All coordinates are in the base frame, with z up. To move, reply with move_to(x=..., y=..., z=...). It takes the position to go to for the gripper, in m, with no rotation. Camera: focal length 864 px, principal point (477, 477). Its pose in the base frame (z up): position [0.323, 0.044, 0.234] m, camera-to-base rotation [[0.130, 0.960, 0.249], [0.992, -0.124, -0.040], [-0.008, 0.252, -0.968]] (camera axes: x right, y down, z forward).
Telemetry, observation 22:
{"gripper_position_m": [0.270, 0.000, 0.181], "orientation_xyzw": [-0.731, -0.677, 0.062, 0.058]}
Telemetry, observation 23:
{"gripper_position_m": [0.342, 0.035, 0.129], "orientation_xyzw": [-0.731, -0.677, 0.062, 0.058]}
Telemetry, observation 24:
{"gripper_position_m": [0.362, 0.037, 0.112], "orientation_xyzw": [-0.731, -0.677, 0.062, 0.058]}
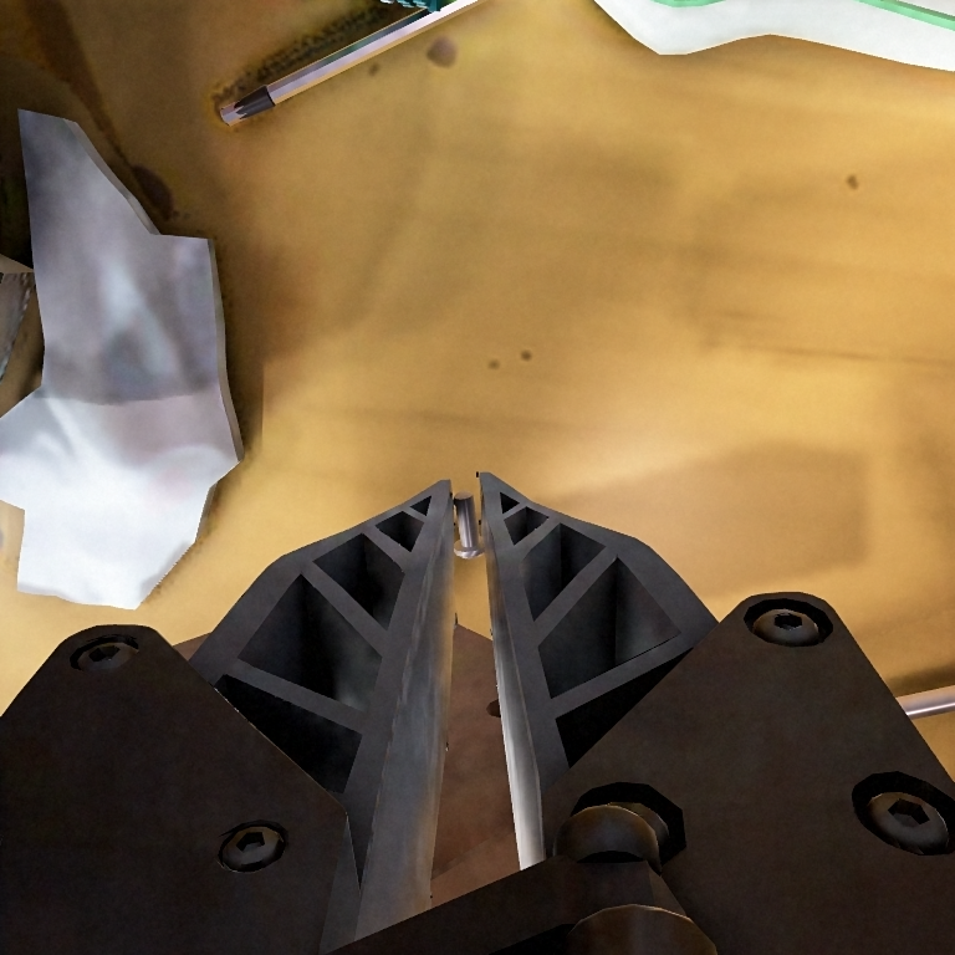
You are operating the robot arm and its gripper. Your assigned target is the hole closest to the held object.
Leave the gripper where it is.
move_to(x=0.362, y=0.037, z=0.112)
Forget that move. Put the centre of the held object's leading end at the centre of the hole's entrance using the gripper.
move_to(x=0.390, y=0.039, z=0.108)
